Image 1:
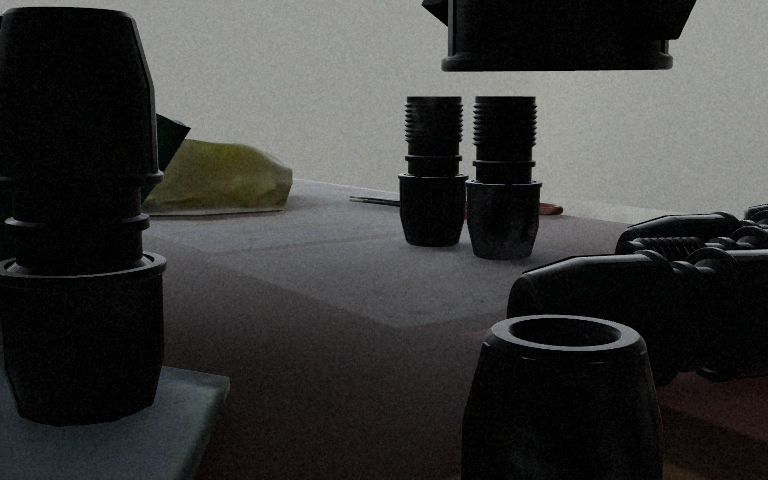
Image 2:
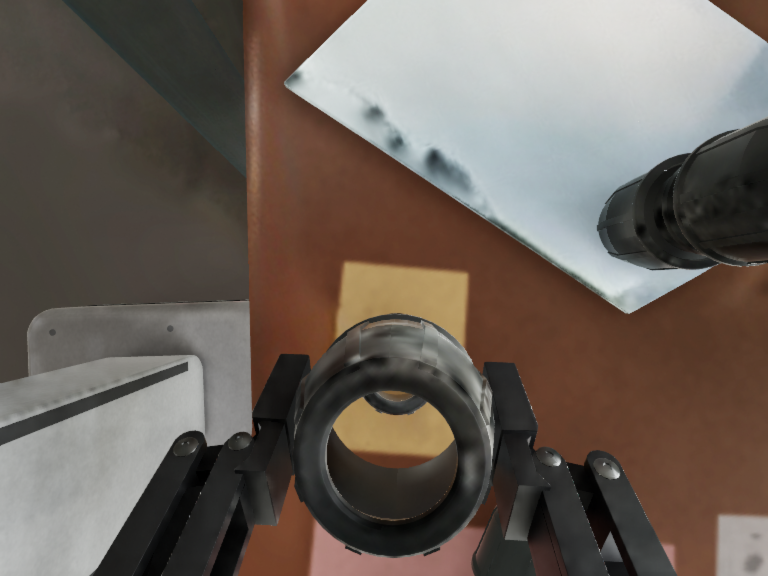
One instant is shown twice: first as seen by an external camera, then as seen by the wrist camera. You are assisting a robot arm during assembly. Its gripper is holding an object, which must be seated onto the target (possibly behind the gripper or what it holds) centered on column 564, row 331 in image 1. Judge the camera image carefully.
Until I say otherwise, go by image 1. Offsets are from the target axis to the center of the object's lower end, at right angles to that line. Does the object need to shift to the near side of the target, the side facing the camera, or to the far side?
far
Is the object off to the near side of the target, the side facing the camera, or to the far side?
near
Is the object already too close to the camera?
Yes
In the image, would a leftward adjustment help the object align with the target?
No
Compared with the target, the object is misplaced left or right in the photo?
Left
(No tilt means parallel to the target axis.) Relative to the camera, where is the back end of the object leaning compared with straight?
Toward the camera
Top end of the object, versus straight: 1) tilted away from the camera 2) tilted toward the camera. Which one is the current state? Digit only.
2
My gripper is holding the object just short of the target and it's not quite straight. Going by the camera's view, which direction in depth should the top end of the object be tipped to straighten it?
Away from the camera
